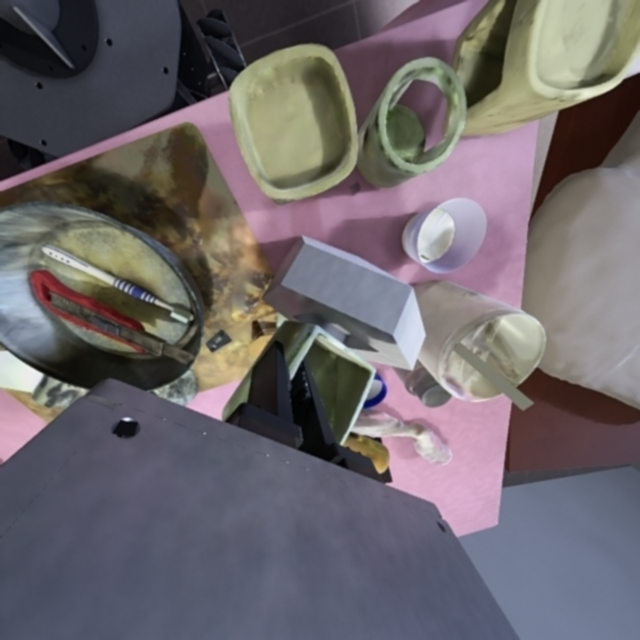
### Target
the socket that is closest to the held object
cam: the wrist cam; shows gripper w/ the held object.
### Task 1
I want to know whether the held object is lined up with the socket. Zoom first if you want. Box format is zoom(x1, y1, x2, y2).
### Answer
zoom(200, 200, 420, 420)
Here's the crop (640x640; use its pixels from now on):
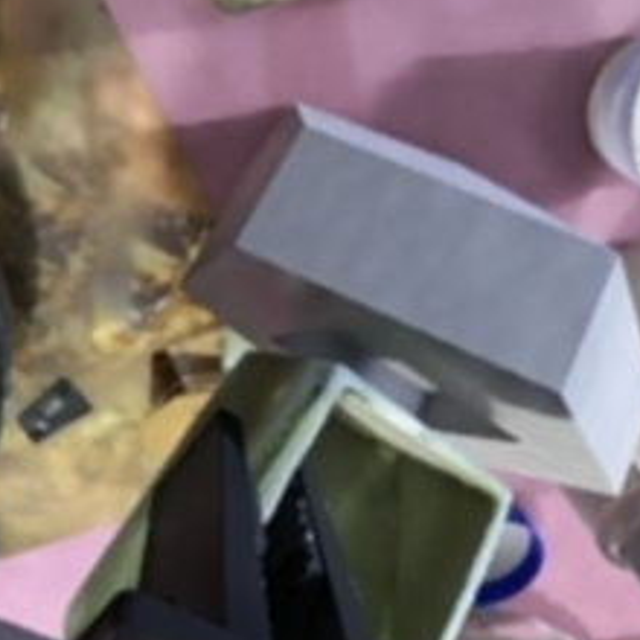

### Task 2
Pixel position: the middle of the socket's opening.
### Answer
[383, 386]

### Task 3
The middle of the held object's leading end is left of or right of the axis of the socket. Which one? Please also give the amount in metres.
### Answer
Right, 0.0003 m

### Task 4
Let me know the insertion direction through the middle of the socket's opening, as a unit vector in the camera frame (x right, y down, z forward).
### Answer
[0.44, -0.87, 0.23]

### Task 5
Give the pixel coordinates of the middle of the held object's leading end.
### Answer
[371, 413]

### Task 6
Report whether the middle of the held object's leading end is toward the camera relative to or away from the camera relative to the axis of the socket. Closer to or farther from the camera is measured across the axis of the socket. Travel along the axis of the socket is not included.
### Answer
Toward

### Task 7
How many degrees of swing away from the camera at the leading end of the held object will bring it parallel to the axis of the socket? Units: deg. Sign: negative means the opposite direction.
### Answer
0

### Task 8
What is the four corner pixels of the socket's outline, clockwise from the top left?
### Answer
[261, 336], [339, 323], [530, 447], [412, 427]

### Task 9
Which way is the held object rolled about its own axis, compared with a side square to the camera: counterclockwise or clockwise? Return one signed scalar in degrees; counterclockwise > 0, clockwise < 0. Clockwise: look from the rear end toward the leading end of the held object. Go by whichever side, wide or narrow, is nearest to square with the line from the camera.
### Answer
-31

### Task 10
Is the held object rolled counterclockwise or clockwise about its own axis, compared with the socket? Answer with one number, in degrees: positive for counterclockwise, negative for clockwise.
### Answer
-6

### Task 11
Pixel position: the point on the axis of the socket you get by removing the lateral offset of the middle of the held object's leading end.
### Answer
[364, 425]

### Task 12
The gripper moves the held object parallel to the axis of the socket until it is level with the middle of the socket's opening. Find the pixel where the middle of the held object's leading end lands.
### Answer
[393, 369]

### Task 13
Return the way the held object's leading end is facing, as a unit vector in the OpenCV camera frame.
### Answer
[0.51, -0.83, 0.22]

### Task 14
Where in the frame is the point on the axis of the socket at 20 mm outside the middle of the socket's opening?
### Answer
[358, 437]
